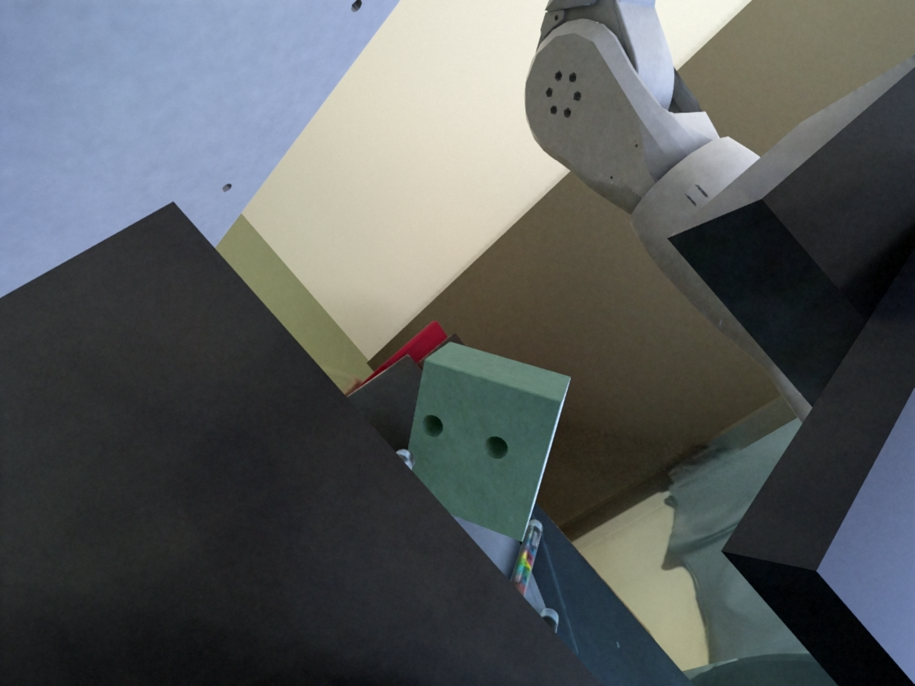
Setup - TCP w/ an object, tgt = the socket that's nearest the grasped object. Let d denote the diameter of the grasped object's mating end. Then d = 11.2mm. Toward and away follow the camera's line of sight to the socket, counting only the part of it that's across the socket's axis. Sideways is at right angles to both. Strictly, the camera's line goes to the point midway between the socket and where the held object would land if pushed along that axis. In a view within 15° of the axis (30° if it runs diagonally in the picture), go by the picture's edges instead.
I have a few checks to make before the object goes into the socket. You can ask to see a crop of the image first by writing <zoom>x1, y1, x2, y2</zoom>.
<zoom>370, 390, 470, 490</zoom>
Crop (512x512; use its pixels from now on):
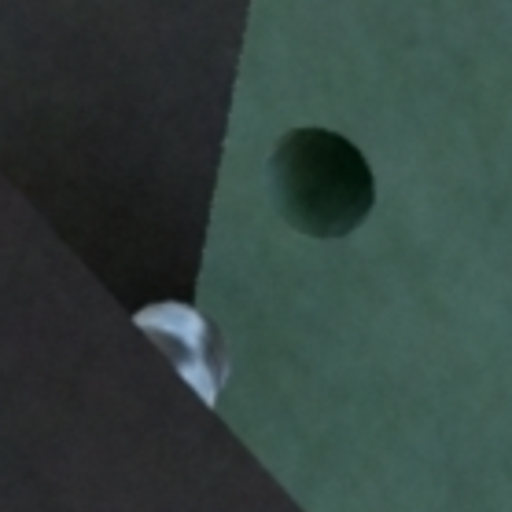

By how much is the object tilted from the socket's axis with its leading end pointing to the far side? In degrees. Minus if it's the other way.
15

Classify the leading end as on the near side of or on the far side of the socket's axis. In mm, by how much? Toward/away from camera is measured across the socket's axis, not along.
far side, 7.2 mm

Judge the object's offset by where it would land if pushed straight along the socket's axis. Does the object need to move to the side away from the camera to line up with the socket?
No

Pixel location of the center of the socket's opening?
(318, 182)

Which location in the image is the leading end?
(174, 355)

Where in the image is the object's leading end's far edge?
(137, 396)

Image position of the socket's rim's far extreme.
(282, 221)

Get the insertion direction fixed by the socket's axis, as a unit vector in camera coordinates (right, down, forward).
[0.31, -0.23, 0.92]

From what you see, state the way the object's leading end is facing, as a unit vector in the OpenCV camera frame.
[0.08, -0.10, 0.99]

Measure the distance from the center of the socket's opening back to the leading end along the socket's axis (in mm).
29.4 mm

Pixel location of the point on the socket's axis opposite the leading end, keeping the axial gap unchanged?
(207, 300)

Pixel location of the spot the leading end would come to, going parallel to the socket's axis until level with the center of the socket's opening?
(287, 233)

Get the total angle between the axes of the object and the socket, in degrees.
16°
